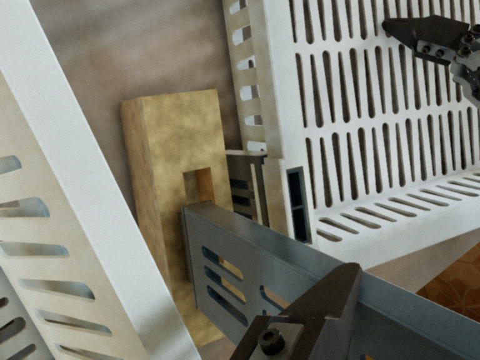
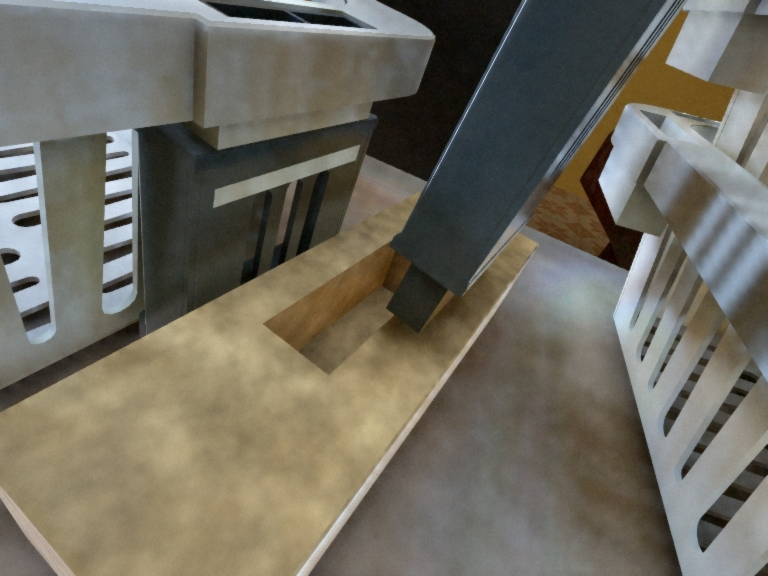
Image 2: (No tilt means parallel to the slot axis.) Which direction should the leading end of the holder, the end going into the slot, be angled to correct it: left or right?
right
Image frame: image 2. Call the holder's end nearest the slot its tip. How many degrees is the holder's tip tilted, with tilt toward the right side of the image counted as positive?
-6°
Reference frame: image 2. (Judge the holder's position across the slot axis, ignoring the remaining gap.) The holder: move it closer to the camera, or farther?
Closer
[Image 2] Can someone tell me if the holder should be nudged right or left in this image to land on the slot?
It should be nudged left.
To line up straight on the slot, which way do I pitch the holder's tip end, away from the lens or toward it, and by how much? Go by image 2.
Away from the lens, 3°
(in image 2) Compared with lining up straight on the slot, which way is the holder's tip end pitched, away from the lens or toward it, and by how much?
Toward the lens, 3°
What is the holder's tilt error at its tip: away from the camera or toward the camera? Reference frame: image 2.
The tip is off by 3° toward the camera.
